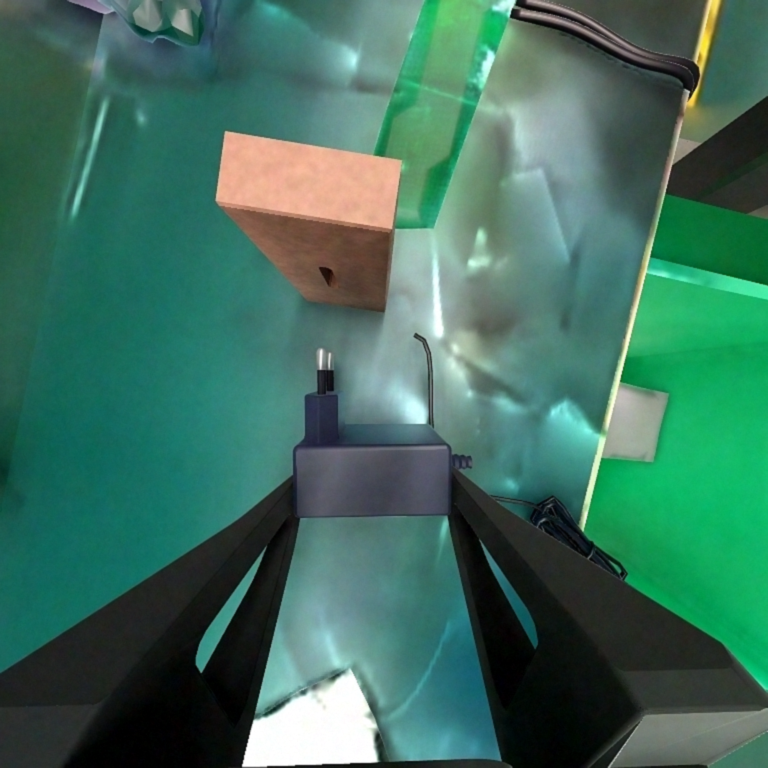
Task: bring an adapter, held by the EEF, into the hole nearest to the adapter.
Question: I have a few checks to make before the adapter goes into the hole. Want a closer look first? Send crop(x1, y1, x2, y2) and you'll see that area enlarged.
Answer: crop(120, 190, 470, 540)
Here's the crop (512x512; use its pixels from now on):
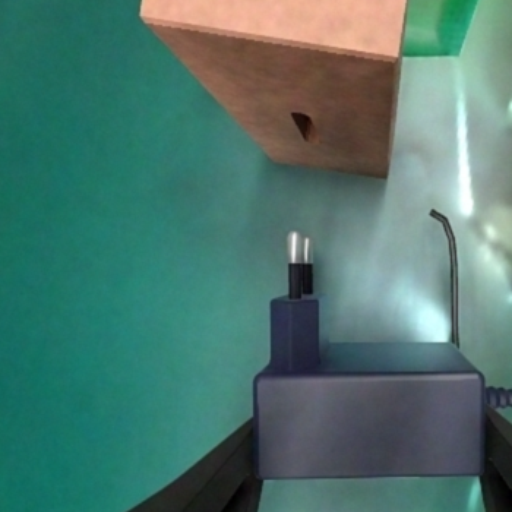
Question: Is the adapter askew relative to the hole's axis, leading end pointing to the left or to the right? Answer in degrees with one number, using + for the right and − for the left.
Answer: -9
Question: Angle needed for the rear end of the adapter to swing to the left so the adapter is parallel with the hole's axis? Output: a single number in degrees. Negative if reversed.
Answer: +9
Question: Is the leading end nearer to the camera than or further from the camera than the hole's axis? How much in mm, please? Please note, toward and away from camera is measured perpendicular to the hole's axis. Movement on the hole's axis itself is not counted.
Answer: 1.8 mm further
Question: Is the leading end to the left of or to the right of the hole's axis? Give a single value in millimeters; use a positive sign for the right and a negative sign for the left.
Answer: +2.5
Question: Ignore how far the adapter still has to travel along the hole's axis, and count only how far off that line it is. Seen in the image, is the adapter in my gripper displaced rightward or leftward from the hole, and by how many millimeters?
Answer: Rightward, 2.5 mm
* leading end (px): [301, 233]
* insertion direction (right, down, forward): [0.15, -0.99, -0.02]
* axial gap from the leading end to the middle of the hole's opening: 30.3 mm
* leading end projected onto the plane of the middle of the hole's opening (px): [315, 134]
